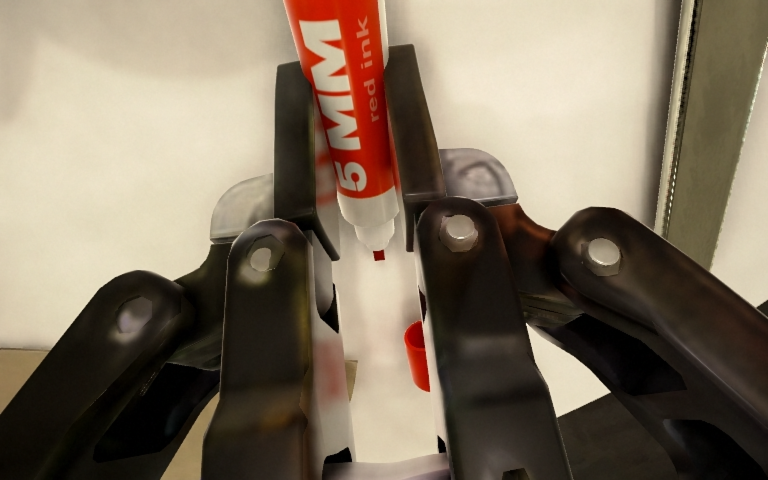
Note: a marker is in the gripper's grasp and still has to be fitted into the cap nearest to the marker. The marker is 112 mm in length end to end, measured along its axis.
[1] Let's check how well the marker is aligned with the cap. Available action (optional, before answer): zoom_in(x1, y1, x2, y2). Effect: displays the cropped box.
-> zoom_in(280, 170, 530, 420)
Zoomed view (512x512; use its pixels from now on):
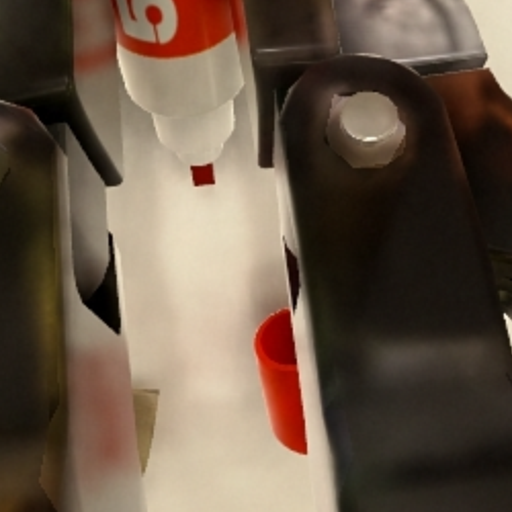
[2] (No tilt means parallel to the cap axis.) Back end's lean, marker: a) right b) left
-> a
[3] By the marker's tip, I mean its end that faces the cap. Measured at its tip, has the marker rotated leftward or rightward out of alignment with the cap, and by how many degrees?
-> Leftward, 6°
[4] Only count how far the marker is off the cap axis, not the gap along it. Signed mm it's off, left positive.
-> 6.4 mm
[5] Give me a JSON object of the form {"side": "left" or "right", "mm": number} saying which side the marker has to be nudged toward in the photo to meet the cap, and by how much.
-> {"side": "right", "mm": 6.4}
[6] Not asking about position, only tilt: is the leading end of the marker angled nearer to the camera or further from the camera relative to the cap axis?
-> further
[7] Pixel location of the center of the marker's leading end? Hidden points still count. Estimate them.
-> (204, 177)
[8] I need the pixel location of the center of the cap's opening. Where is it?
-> (293, 337)
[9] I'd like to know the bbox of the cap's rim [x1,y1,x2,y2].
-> [260, 311, 326, 364]
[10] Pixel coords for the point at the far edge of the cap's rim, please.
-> (285, 313)
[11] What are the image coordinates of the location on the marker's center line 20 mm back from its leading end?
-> (187, 82)
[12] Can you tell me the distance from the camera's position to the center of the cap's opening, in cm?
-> 14.3 cm
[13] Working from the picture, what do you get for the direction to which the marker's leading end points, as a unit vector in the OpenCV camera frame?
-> [0.10, 0.67, 0.73]
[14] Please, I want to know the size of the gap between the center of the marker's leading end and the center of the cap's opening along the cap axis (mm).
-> 39.6 mm
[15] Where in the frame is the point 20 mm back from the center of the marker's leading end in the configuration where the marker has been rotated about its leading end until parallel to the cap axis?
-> (167, 66)
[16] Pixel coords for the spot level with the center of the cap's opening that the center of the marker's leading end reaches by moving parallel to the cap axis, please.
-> (258, 344)
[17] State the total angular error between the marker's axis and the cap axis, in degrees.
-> 15°
